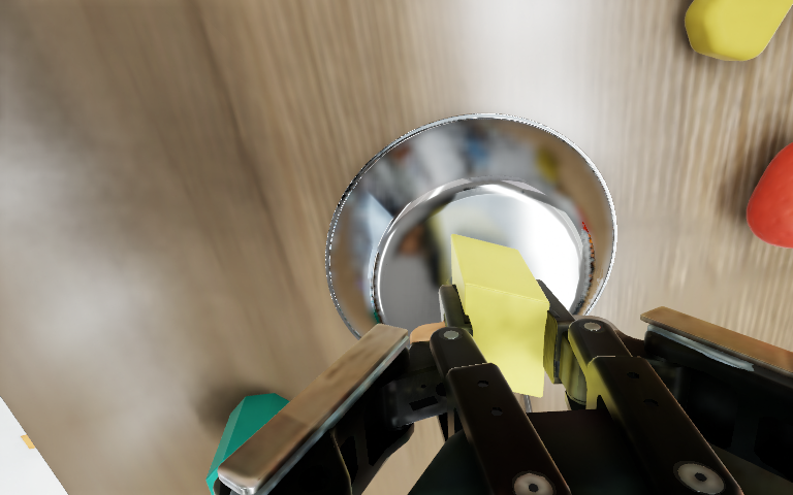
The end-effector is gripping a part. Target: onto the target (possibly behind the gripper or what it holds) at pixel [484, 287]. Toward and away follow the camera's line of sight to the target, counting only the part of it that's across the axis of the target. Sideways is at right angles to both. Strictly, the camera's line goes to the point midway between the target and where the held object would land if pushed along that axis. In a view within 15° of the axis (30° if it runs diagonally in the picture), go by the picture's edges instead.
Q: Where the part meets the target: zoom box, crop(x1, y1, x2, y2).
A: crop(320, 60, 700, 440)
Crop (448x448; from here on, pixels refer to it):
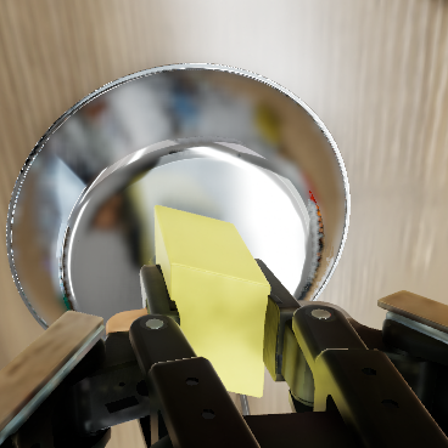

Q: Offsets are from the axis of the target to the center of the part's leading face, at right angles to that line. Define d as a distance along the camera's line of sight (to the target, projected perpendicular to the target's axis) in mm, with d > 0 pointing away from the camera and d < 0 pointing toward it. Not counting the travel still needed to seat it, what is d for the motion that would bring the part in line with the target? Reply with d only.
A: 3.9
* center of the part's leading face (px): [194, 264]
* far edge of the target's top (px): [238, 357]
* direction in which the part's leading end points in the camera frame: [0.01, -0.42, 0.91]
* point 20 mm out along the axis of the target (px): [208, 298]
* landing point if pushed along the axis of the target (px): [191, 259]
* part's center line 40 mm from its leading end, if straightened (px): [228, 333]
